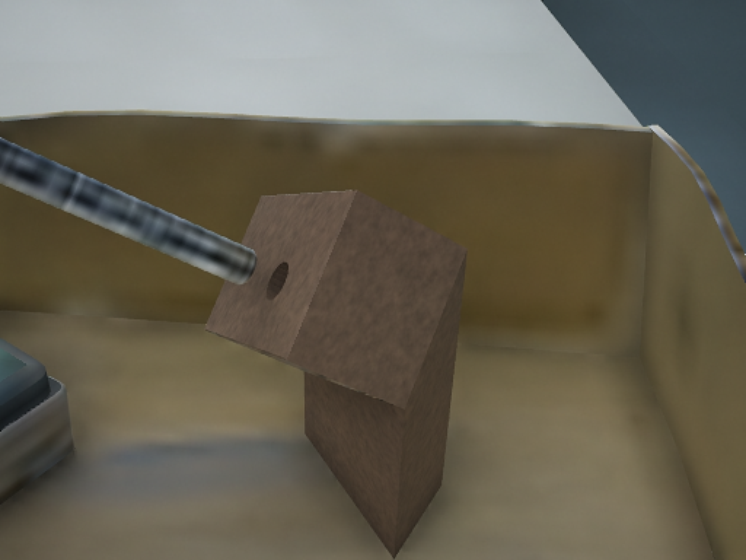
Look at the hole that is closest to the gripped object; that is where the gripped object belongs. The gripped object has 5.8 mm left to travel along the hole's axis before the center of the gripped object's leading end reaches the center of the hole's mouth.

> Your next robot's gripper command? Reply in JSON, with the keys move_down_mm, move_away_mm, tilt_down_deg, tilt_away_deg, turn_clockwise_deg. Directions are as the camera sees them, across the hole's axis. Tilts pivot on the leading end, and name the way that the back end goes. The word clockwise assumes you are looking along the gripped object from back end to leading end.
{"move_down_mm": -0.1, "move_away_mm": -1.7, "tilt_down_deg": -1, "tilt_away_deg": -4, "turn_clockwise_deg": 0}
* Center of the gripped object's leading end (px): (250, 269)
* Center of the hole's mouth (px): (277, 281)
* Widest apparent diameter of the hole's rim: 42 px
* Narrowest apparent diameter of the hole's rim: 15 px
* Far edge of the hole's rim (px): (270, 277)
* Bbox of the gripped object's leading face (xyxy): [241, 252, 259, 286]
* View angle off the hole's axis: 69.3°
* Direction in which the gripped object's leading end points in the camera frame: [0.84, 0.38, 0.38]
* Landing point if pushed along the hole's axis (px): (274, 280)
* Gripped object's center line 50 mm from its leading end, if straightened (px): (14, 161)
